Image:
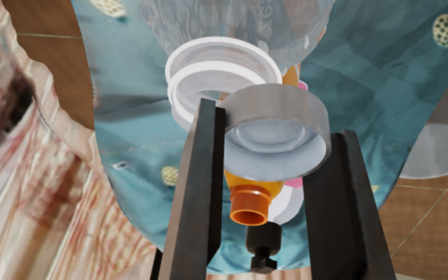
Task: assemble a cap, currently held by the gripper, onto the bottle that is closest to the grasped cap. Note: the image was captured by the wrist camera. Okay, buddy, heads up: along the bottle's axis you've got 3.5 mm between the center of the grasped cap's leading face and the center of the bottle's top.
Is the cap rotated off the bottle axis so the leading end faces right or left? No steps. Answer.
Left
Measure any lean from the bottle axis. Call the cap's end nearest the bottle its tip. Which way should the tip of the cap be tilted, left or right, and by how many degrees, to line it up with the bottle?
Right, 4 degrees
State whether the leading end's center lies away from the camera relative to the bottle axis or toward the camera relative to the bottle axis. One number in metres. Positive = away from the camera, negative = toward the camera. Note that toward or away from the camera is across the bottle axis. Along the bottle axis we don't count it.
-0.0068
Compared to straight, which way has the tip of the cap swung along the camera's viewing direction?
Away from the camera
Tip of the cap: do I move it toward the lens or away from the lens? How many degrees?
Toward the lens, 2°
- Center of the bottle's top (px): (217, 116)
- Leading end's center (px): (270, 119)
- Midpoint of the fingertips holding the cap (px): (266, 142)
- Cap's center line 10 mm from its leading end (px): (270, 146)
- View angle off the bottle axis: 54°
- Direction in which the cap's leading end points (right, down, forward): [0.05, -0.82, 0.57]
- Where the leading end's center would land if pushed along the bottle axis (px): (270, 109)
